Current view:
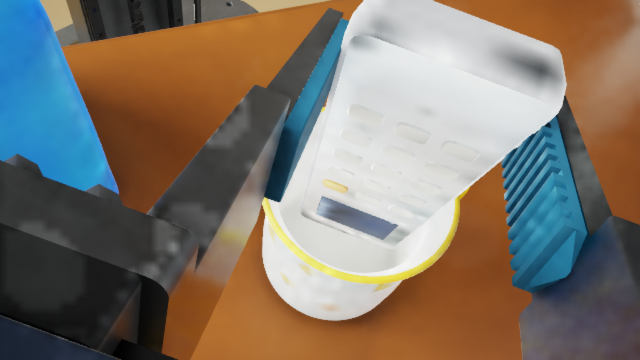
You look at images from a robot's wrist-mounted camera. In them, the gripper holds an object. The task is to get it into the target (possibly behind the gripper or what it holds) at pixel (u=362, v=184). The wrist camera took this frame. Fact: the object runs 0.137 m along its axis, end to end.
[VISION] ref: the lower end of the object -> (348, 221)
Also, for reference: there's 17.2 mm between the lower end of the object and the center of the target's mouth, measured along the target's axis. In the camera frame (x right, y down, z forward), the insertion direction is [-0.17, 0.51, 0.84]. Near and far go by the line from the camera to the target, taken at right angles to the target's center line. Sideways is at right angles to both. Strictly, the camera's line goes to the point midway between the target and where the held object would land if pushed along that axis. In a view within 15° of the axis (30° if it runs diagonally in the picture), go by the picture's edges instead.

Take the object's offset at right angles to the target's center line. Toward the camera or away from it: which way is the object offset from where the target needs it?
Toward
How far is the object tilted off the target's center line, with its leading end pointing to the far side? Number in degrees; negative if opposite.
+12.4
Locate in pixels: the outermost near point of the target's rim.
(324, 264)
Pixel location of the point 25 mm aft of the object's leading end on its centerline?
(359, 206)
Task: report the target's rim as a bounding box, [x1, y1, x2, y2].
[266, 107, 455, 276]
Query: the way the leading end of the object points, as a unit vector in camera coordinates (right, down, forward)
[-0.11, 0.33, 0.94]
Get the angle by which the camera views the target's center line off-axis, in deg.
33.9
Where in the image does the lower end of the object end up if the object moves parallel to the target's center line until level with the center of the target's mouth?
(340, 238)
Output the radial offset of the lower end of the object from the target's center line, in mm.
32.9
